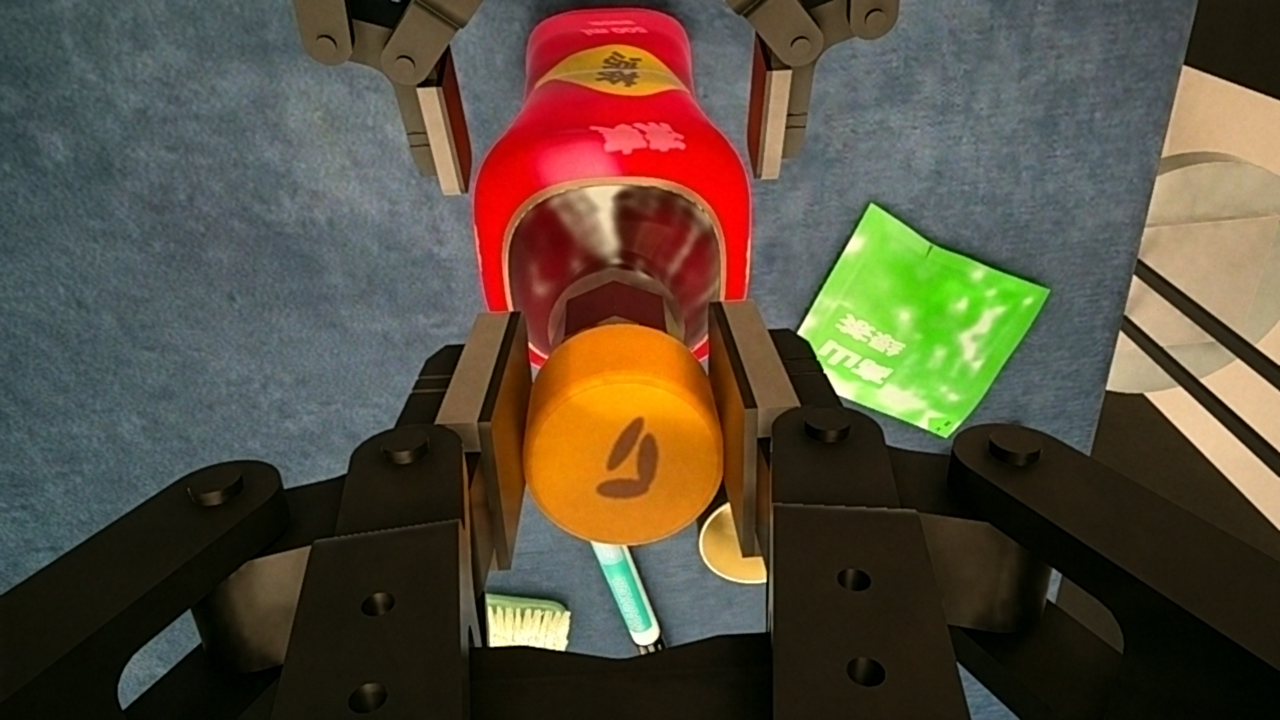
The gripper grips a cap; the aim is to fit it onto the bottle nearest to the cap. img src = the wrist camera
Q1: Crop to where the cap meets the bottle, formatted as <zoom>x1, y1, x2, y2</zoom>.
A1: <zoom>450, 280, 740, 570</zoom>
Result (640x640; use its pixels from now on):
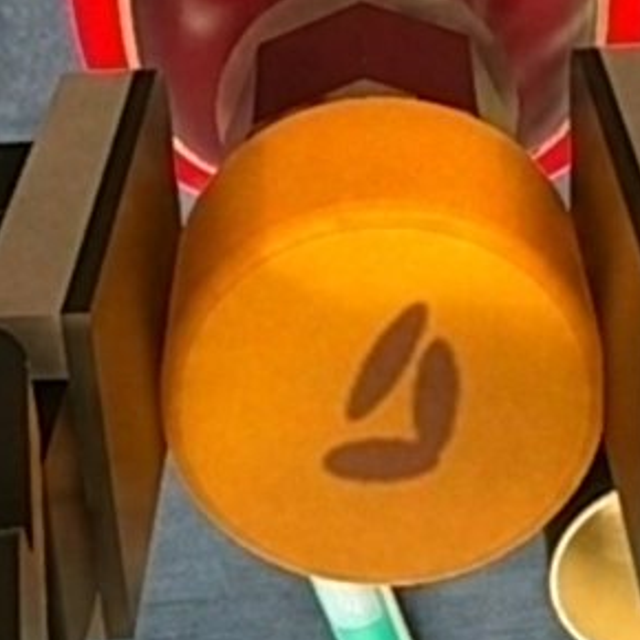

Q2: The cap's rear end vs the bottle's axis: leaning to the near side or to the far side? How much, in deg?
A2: Near side, 6 degrees

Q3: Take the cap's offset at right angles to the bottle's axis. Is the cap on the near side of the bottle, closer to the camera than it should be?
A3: Yes

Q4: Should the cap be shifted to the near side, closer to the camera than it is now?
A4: No

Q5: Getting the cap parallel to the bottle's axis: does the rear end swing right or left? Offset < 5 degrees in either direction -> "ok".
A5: ok
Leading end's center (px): (379, 283)
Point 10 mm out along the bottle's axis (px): (372, 286)
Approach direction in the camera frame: [-0.04, -0.51, 0.86]
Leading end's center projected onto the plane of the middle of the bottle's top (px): (376, 194)
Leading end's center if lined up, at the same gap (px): (373, 306)
